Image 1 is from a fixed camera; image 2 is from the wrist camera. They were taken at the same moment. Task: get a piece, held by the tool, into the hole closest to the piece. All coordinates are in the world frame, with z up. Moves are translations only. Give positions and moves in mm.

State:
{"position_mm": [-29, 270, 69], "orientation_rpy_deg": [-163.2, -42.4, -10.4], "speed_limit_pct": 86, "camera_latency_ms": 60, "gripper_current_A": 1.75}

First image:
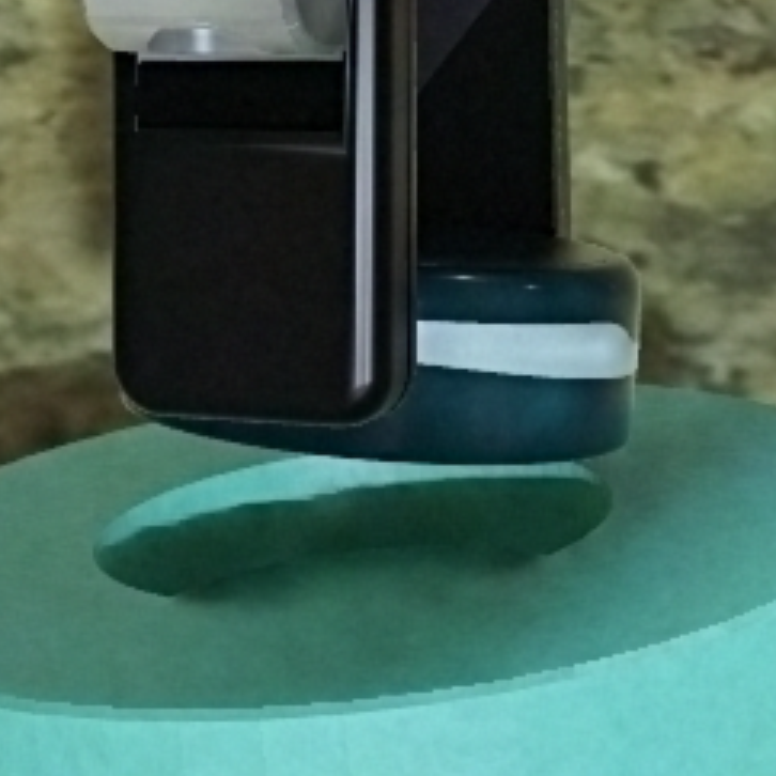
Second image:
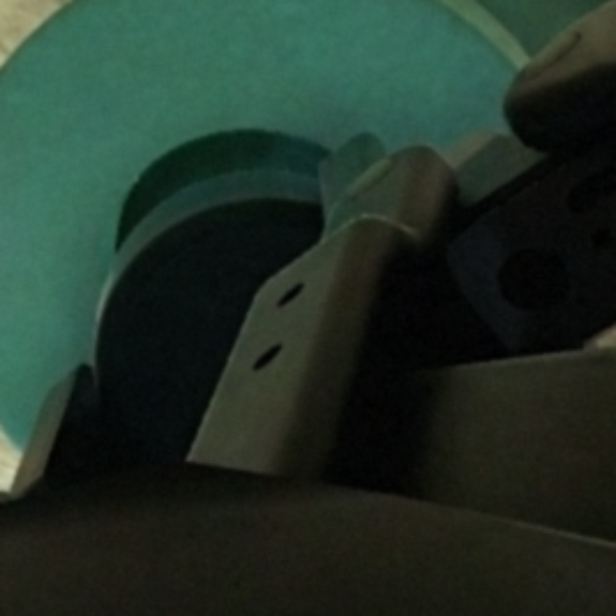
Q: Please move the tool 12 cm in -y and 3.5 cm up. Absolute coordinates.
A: [-29, 150, 104]
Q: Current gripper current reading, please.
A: 1.75 A
